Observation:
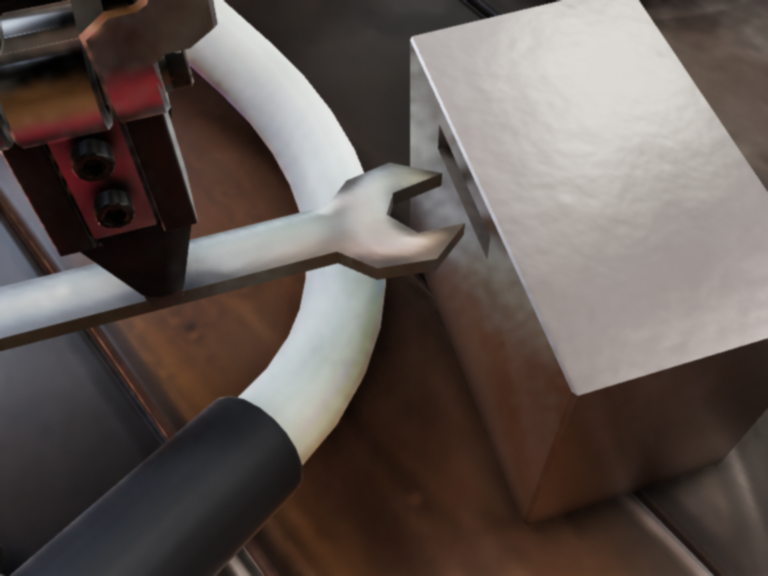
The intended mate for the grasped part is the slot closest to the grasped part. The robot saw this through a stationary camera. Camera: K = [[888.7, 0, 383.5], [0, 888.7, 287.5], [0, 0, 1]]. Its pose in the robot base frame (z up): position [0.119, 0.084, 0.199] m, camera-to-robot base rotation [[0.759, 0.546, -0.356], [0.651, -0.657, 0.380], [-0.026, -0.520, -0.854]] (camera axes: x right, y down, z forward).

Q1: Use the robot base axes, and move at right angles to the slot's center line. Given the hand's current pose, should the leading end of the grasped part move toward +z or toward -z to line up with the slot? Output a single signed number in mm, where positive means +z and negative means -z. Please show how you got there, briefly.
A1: Move toward the bottom of the picture ≈ -2.3 mm, along [0.69, -0.44, -0.57]
Move further from the camera ≈ -3.4 mm, along [-0.48, 0.31, -0.82]
z: -2.3 × -0.57 + -3.4 × -0.82 = 4.1 mm
Final answer: 4.1
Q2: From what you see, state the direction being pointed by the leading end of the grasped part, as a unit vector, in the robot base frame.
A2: [0.54, 0.84, -0.03]
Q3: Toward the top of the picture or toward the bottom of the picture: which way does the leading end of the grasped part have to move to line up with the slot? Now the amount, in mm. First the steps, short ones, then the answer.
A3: Leading end at [453, 204], slot at [462, 190]
Gap along the axis ≈ 1.6 mm
Pushed straight in, it lands at [461, 202]
Its miss has a component of 11.5 px toward the bottom of the picture
Scale that way ≈ 5.1 px/mm
Offset = 11.5 / 5.1 = 2.3 mm
Final answer: Up, 2.3 mm
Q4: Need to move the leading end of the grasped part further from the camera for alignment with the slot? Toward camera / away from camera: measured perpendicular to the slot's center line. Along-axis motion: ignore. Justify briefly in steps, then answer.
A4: Leading end at [453, 204], slot at [462, 190]
Gap along the axis ≈ 1.6 mm
Pushed straight in, it lands at [461, 202]
Its miss has a component of 4.1 px further from the camera
Scale that way ≈ 1.23 px/mm
Offset = 4.1 / 1.23 = 3.3 mm
Final answer: No
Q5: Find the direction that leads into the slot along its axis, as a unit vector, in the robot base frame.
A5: [0.53, 0.85, 0.00]
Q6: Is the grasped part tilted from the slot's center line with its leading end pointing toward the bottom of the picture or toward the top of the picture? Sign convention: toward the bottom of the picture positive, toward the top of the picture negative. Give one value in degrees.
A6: 1
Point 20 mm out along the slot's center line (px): [364, 216]
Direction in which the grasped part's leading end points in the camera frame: [0.96, -0.25, 0.15]
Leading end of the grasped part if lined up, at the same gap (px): [454, 192]
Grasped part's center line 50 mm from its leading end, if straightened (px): [206, 270]
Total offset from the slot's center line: 4.0 mm
